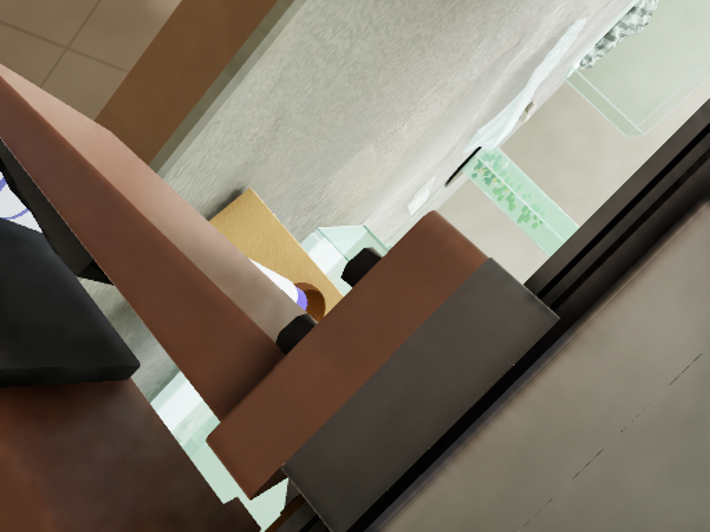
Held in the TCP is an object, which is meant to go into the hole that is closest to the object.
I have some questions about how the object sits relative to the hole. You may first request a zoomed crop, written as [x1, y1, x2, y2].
[250, 220, 390, 360]
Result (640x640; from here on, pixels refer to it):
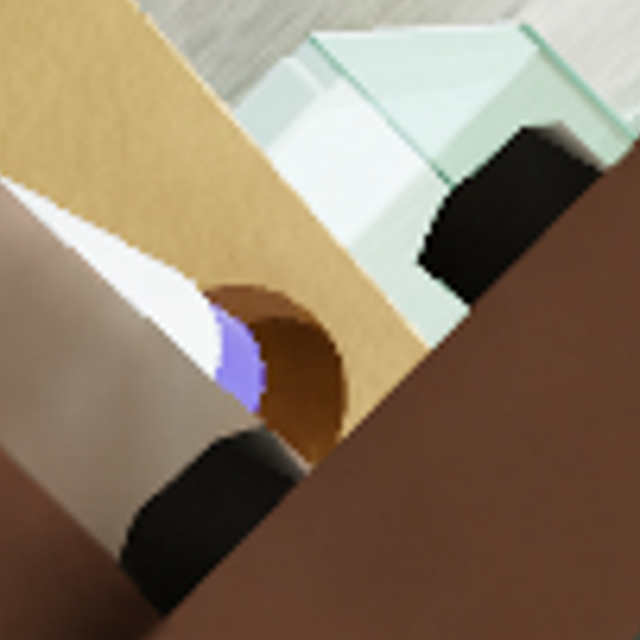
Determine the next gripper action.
Tilt the object's tail end 22 deg right and 11 deg toward the bottom of the picture, pivoting on its leading end. Move the object 2.1 mm right. Then guide it straight in.
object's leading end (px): x=192, y=387
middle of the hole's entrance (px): x=236, y=396
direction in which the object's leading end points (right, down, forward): [0.36, 0.29, 0.88]
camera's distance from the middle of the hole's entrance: 16.9 cm
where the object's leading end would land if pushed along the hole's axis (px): x=207, y=391
